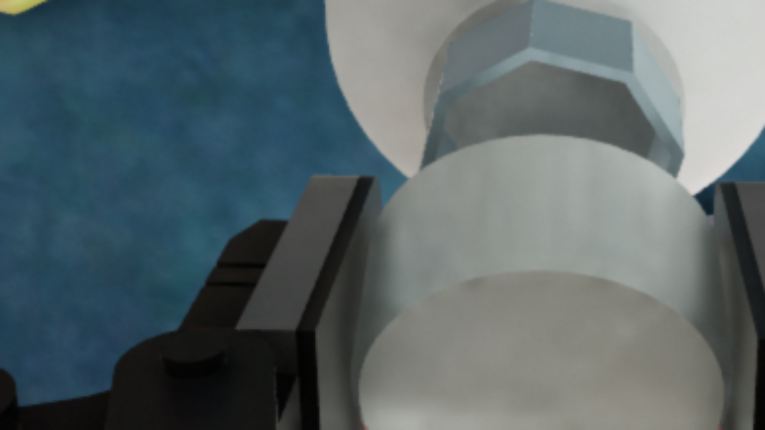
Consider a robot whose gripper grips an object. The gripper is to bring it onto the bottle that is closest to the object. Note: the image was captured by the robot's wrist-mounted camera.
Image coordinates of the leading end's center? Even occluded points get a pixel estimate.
(543, 270)
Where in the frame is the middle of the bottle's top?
(549, 169)
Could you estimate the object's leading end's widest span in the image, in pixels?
351 px
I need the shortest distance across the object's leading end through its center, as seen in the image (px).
251 px
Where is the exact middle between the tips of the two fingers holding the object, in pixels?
(546, 286)
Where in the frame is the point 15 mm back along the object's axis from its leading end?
(541, 382)
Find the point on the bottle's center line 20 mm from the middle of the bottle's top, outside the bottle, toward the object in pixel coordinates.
(542, 268)
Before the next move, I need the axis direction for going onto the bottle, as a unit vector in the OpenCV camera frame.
[0.05, -0.44, 0.90]
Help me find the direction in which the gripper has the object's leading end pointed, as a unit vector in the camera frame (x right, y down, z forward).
[0.02, -0.60, 0.80]
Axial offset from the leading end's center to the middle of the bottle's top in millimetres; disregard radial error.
17.7 mm
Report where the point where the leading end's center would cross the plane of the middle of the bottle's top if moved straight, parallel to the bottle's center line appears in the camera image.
(549, 182)
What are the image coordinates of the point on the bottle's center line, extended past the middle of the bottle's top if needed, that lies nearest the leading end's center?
(543, 256)
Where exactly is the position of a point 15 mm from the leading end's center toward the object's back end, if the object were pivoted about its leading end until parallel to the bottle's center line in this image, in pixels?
(537, 360)
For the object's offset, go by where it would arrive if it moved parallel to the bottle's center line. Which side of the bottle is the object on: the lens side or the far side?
the far side
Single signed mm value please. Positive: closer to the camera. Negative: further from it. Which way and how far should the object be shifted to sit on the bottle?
1.7
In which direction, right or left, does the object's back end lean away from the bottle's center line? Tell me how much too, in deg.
right, 2.2°
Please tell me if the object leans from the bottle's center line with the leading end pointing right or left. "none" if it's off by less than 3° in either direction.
none
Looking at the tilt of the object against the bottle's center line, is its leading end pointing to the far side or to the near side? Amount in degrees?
near side, 10.7°
